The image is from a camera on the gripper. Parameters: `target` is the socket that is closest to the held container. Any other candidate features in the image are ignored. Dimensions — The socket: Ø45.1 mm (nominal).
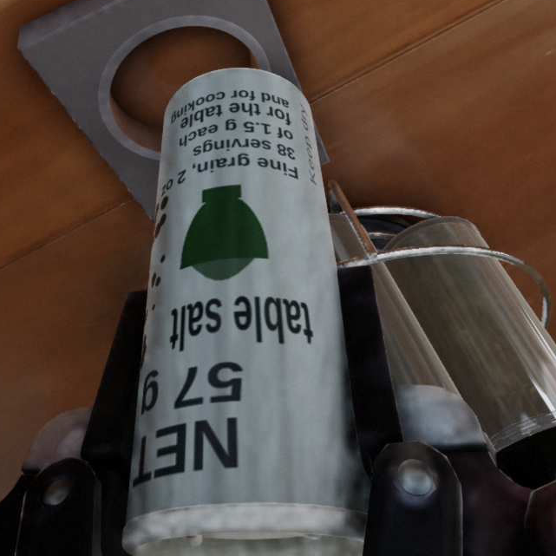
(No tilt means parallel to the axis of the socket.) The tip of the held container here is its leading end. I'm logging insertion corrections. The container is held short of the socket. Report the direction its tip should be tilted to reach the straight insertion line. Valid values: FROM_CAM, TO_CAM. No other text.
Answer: FROM_CAM

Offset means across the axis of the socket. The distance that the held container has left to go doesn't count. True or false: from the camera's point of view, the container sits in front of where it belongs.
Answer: False

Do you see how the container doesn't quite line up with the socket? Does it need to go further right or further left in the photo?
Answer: It needs to go further left.

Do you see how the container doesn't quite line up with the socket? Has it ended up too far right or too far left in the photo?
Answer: It's ended up too far right.

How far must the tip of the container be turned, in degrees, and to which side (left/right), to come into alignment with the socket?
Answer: 14.6 degrees, left

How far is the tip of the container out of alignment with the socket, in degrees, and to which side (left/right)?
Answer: 14.6 degrees, right
